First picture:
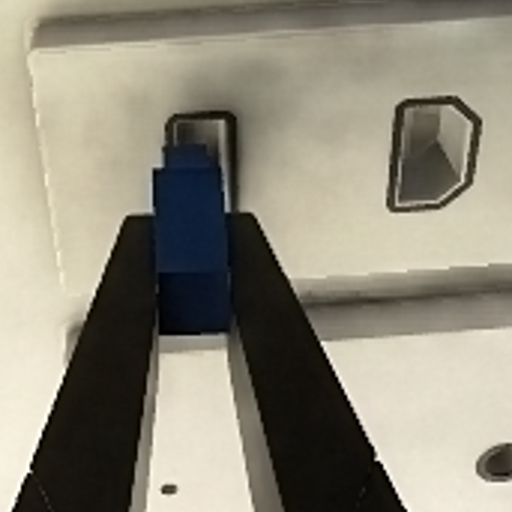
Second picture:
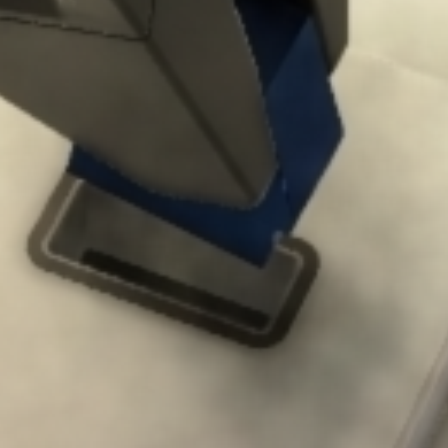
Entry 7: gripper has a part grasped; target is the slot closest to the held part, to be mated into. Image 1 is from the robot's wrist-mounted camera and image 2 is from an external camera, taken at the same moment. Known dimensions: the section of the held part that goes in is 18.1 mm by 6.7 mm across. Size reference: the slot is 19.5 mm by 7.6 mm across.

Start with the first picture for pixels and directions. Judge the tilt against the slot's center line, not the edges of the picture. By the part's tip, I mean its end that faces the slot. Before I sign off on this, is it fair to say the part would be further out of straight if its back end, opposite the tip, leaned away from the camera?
No
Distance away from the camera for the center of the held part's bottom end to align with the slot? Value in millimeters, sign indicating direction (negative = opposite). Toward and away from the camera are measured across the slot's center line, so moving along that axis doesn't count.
0
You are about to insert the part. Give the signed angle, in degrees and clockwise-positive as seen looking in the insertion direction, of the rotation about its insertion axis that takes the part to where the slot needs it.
-1.7°
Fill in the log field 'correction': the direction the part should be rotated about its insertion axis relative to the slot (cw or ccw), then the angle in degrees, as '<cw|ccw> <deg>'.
ccw 1.7
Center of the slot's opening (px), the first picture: x=202, y=172
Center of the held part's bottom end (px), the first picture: x=185, y=197
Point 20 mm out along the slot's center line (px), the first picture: x=214, y=262
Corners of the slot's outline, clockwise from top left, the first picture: x=176, y=123, x=225, y=120, x=227, y=217, x=181, y=221
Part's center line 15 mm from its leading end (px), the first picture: x=189, y=254
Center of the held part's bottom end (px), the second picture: x=181, y=189
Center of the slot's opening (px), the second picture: x=173, y=254
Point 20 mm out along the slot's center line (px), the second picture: x=172, y=122
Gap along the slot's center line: 5 mm
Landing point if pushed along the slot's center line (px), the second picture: x=181, y=223
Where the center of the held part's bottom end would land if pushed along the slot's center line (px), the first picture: x=183, y=176
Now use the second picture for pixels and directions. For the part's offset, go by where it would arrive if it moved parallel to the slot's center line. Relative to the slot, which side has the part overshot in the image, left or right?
Right
